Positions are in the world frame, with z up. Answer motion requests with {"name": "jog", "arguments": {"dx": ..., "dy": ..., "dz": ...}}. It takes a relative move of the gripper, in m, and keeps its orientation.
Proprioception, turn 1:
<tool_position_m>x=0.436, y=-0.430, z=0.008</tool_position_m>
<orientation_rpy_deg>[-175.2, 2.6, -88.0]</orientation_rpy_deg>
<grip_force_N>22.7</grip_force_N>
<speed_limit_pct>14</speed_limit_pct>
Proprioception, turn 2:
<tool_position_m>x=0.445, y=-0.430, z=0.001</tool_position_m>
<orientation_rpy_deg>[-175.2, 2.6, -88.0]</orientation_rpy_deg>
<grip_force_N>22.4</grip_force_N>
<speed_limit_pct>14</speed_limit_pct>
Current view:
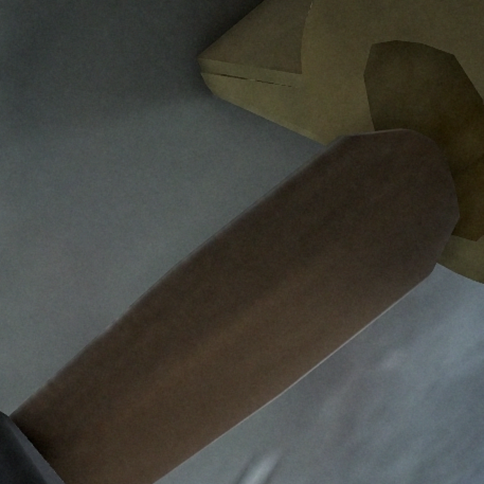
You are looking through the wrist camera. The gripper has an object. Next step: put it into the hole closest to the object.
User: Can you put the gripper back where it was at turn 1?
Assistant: {"name": "jog", "arguments": {"dx": -0.009, "dy": 0.000, "dz": 0.007}}
